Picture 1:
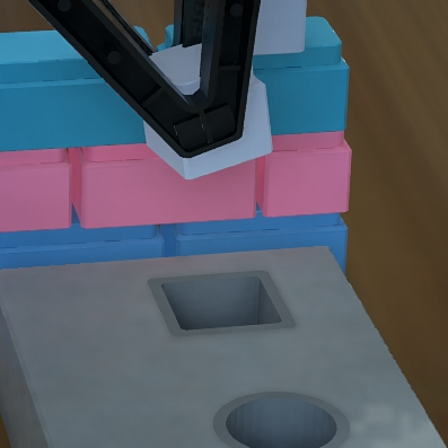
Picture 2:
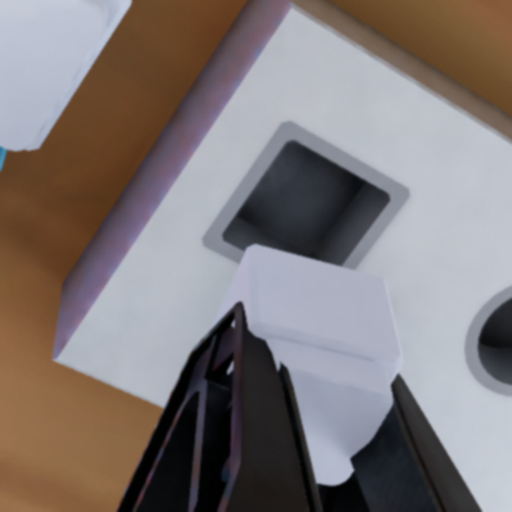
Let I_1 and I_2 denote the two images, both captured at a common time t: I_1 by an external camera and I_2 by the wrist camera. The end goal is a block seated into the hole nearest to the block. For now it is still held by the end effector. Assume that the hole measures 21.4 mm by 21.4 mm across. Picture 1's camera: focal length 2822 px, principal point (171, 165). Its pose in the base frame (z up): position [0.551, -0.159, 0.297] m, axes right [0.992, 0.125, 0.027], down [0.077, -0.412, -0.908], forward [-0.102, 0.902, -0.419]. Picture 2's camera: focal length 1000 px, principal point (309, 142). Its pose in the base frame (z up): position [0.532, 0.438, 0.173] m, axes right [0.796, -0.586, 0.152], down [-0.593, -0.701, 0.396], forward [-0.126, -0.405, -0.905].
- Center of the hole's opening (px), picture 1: (220, 302)
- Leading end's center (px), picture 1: (209, 148)
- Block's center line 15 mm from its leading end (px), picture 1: (201, 83)
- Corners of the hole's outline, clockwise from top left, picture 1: (159, 283), (258, 276), (283, 322), (181, 330)
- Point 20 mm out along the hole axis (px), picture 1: (224, 216)
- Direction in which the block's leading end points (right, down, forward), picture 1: [0.12, 0.88, 0.46]
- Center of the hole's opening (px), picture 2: (306, 217)
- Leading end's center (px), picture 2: (292, 314)
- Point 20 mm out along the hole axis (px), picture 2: (326, 279)
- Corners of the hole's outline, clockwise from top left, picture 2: (289, 137), (393, 196), (322, 291), (219, 238)
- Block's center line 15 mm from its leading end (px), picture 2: (301, 395)
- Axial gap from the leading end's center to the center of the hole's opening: 32.2 mm
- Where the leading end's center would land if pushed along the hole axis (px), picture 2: (266, 207)
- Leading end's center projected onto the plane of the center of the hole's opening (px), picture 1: (204, 288)
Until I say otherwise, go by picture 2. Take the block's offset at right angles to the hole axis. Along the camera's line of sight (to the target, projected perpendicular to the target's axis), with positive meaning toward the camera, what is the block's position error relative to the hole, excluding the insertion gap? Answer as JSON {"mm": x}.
{"mm": 3.9}
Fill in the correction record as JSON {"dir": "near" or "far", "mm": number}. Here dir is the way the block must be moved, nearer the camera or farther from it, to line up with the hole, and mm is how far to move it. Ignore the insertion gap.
{"dir": "far", "mm": 3.9}
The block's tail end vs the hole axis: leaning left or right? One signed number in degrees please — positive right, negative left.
-5.7
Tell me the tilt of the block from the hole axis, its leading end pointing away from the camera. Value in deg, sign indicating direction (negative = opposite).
-6.9
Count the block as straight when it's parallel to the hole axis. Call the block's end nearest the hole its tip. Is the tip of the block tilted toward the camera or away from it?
toward
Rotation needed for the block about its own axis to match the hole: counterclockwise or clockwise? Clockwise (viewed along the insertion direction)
Clockwise
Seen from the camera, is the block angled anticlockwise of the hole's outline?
Yes
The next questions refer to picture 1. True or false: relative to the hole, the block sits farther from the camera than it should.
True
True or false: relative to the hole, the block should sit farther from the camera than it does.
False
